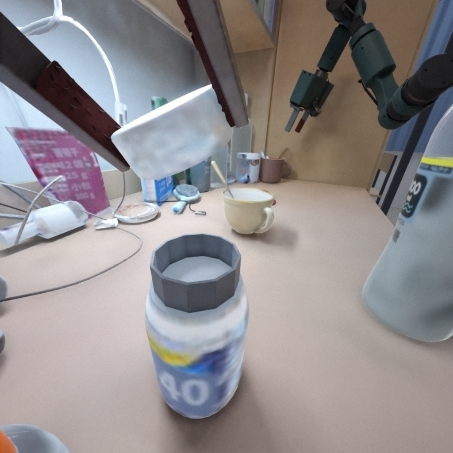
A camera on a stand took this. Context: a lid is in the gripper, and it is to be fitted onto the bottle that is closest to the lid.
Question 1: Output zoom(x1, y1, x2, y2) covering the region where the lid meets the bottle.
zoom(50, 70, 310, 330)
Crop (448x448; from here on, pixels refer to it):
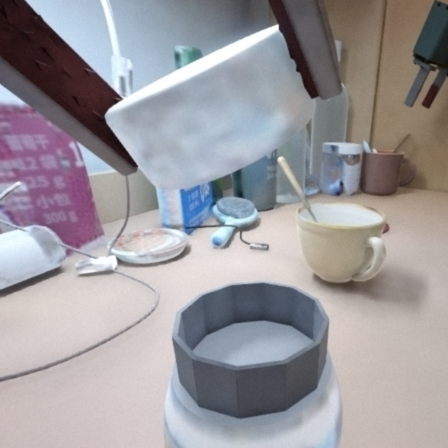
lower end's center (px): (233, 141)
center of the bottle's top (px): (252, 316)
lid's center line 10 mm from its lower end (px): (215, 106)
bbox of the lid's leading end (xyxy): [153, 100, 316, 191]
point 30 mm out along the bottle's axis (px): (248, 218)
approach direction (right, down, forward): [-0.03, 0.90, 0.43]
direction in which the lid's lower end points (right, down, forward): [0.35, 0.71, 0.61]
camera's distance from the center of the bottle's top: 10.0 cm
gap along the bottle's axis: 47.1 mm
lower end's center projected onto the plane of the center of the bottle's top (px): (241, 284)
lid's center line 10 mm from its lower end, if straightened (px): (231, 102)

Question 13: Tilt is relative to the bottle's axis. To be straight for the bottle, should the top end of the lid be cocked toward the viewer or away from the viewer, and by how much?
Away from the viewer, 11°

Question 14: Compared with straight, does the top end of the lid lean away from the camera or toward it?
toward

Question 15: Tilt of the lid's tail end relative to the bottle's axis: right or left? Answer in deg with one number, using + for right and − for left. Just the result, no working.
-25

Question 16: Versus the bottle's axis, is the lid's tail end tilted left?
yes

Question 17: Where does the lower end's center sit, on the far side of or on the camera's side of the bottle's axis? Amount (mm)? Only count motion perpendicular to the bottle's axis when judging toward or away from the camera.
20.4 mm to the far side

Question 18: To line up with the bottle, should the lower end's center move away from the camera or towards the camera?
towards
